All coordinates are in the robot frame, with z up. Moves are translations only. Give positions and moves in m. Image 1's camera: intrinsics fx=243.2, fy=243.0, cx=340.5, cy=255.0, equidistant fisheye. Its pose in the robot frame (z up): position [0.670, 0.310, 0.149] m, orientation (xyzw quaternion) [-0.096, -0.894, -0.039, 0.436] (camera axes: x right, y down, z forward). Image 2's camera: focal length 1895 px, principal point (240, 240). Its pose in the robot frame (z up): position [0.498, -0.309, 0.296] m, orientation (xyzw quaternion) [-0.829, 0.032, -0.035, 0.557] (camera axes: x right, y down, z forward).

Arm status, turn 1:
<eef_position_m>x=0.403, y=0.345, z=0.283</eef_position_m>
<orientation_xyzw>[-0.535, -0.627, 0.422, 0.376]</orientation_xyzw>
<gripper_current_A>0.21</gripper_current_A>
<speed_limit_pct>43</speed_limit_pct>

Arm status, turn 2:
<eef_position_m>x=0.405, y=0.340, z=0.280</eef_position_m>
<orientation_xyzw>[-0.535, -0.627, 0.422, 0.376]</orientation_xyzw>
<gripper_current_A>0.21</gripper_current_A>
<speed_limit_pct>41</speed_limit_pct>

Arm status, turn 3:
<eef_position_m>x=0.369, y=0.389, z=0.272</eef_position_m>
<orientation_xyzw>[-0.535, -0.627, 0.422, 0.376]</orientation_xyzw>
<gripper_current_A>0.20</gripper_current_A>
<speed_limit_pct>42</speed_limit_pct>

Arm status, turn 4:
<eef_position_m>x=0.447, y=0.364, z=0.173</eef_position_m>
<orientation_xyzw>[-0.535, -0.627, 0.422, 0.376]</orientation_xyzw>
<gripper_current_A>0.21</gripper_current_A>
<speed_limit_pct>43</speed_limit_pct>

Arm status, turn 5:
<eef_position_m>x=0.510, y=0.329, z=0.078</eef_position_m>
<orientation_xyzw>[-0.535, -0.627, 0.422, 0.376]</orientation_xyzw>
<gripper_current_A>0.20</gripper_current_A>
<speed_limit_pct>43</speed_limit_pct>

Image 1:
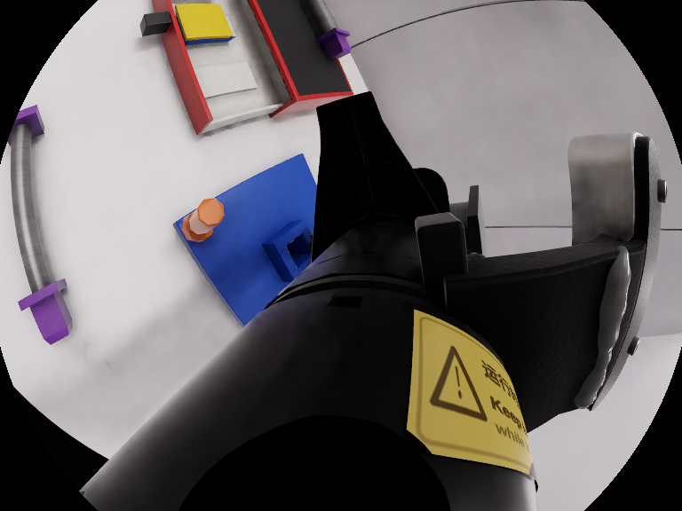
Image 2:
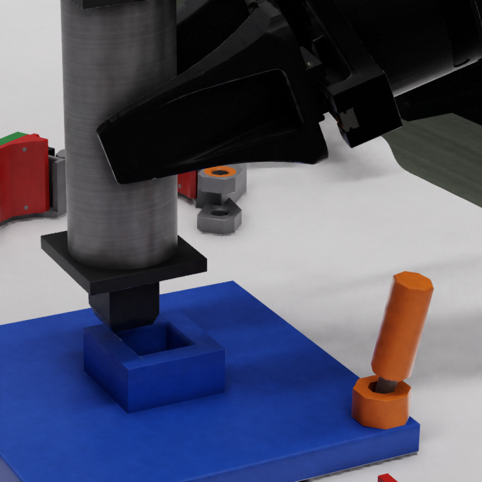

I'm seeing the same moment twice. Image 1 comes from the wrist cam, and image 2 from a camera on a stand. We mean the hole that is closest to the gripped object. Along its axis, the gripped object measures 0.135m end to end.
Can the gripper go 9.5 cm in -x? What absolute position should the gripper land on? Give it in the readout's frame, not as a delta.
x=0.415, y=0.329, z=0.078

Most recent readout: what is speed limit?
43%

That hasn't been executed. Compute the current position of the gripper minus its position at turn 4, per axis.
x=0.063, y=-0.035, z=-0.095

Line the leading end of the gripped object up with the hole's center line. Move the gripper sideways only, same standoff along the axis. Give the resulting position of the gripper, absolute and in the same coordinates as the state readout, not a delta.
x=0.521, y=0.329, z=0.078
